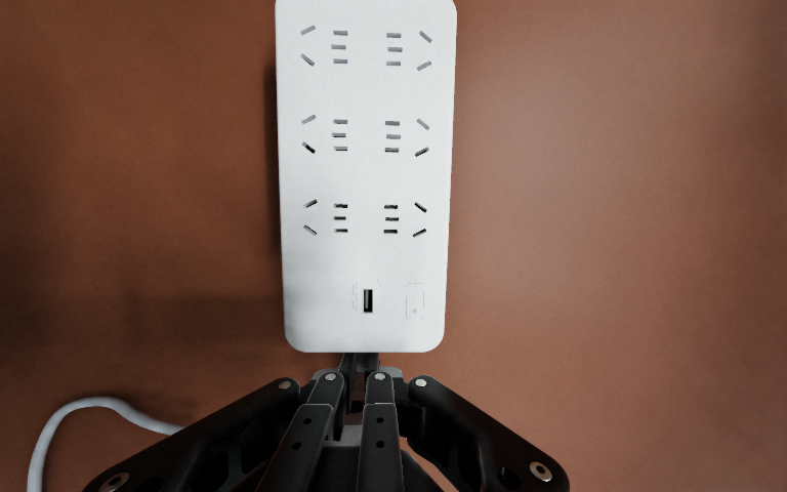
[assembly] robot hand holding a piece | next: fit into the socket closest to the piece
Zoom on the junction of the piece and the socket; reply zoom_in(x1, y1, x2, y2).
zoom_in(290, 300, 440, 450)
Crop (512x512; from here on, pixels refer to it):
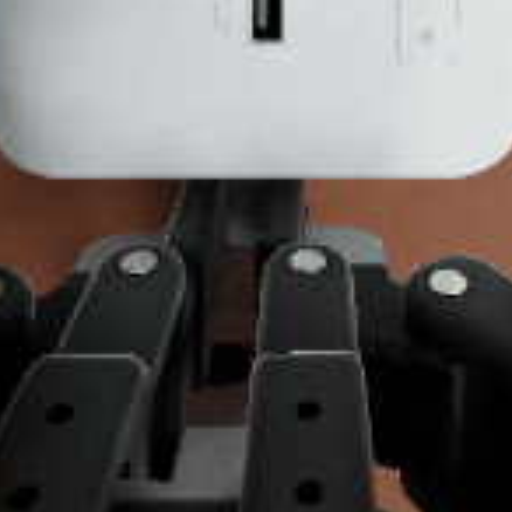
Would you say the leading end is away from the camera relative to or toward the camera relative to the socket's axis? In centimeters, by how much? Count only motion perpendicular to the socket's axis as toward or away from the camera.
0.5 cm away
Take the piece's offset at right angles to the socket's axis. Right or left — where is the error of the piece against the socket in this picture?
Right
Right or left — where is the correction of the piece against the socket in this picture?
Left
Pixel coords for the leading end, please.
(248, 232)
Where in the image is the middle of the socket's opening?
(220, 363)
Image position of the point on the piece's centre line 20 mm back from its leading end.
(249, 127)
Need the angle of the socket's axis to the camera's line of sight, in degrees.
50
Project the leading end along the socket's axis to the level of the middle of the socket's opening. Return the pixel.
(246, 342)
